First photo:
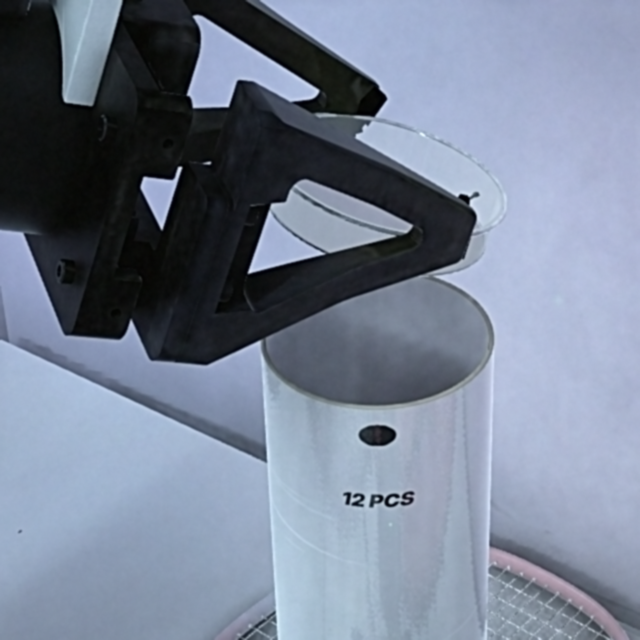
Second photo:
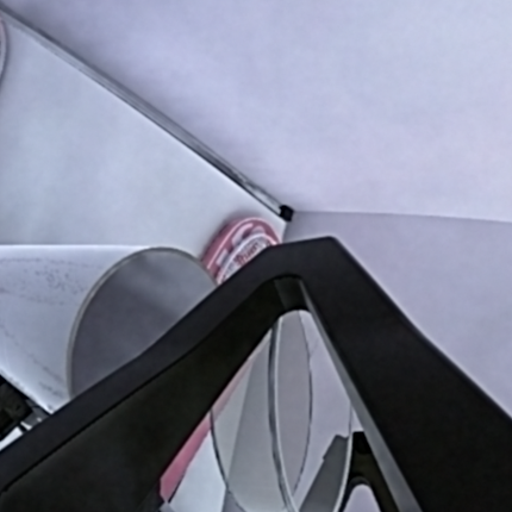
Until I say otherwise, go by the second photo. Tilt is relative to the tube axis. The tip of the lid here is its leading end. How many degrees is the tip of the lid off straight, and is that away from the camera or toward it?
8°, toward the camera
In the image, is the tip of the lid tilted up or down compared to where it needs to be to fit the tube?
down
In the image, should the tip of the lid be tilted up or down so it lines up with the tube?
up
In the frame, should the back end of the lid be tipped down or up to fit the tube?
down
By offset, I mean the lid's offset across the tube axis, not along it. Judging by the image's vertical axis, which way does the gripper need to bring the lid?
Up
